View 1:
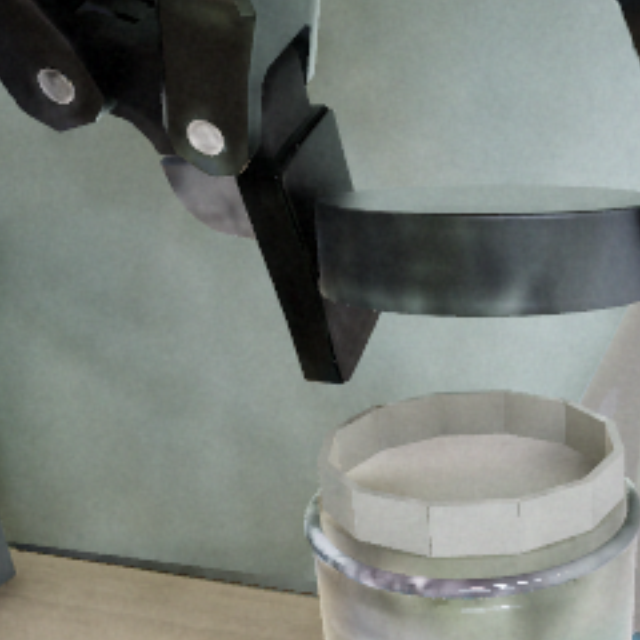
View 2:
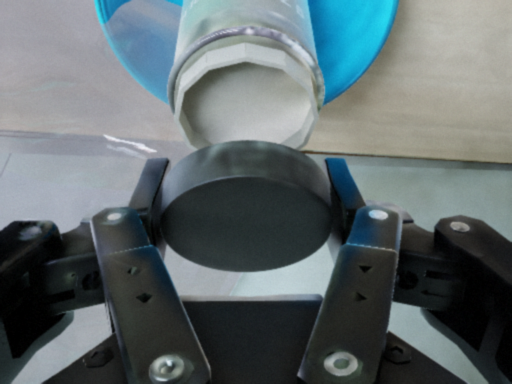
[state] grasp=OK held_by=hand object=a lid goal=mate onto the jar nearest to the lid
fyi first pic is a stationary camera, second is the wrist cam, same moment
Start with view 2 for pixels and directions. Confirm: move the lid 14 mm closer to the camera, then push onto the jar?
No. Swing the lid's rear end 4 deg closer to the camera, pivoting on its leading end. Then make that move, and guide it straight on.

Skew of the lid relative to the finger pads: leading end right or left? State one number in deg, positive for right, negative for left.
-1
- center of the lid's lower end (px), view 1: (492, 285)
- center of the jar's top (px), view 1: (472, 440)
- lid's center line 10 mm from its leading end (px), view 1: (491, 214)
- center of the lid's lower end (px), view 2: (246, 196)
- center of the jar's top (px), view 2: (246, 119)
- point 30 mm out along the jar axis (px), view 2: (247, 192)
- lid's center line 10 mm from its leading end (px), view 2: (247, 224)
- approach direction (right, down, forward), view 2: [-0.02, -0.74, 0.67]
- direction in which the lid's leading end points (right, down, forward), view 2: [-0.03, -0.79, 0.61]
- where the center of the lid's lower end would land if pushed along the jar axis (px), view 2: (246, 153)
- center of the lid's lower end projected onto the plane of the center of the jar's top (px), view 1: (496, 406)
